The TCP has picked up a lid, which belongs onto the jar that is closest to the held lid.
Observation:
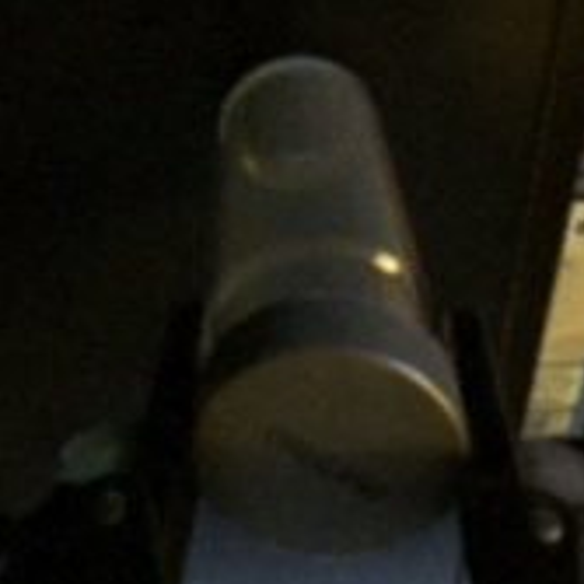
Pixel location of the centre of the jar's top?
[319, 332]
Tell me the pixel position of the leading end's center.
[326, 398]
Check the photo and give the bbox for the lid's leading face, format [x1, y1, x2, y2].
[199, 293, 456, 491]
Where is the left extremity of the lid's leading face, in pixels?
[200, 403]
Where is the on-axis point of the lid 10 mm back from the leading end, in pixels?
[326, 444]
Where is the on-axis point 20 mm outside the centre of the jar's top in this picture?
[329, 425]
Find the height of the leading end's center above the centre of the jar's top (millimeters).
15 mm
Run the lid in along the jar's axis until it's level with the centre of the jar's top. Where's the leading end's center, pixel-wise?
[319, 333]
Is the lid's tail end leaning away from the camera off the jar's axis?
No
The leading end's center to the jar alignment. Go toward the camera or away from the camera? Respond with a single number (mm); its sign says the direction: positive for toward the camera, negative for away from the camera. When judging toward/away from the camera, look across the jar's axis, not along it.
0
